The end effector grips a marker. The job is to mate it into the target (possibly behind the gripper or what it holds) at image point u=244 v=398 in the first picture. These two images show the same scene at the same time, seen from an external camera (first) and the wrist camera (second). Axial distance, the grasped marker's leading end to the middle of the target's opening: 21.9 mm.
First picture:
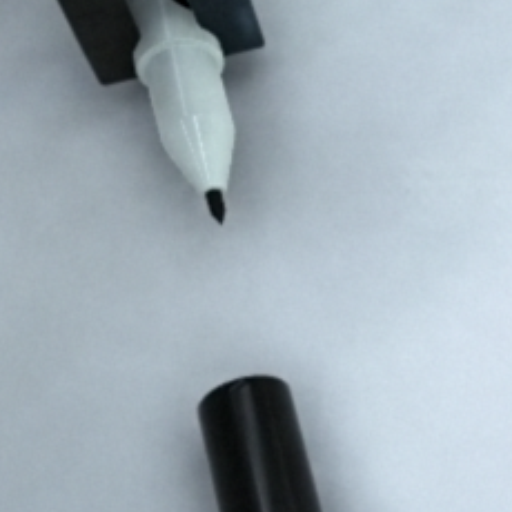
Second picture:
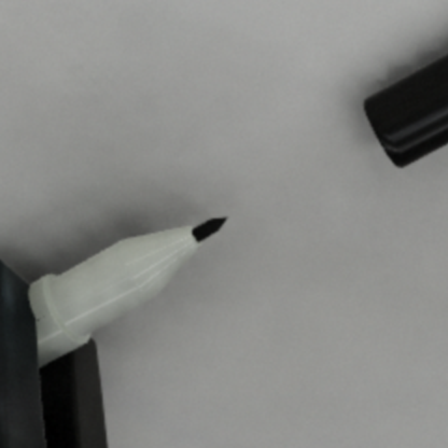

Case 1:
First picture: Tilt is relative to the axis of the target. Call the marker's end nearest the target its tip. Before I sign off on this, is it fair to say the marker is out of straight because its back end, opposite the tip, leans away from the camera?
No
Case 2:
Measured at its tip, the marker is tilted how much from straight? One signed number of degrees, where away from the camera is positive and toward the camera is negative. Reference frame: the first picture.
+3.0°
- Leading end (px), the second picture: [228, 217]
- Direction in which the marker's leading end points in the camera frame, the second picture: [0.84, -0.51, -0.21]
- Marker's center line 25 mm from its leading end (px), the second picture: [71, 305]
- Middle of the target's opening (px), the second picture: [381, 134]
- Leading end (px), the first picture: [221, 225]
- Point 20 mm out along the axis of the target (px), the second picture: [248, 206]
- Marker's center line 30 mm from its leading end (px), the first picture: [175, 44]
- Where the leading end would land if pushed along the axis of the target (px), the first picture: [260, 379]
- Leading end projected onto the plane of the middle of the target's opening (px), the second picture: [377, 136]
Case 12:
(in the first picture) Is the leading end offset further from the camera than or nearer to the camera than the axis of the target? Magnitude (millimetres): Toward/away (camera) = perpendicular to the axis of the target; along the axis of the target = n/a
Nearer, 3.2 mm
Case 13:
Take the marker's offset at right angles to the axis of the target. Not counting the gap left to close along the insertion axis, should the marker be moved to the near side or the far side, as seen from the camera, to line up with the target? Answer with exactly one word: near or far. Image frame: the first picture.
far
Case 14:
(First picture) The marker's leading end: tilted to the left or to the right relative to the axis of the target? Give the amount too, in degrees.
Right, 0.2°
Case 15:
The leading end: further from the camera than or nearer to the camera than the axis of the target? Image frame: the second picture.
Nearer
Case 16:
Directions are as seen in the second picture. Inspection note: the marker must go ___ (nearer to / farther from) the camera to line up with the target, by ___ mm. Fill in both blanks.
Farther from, 3.8 mm
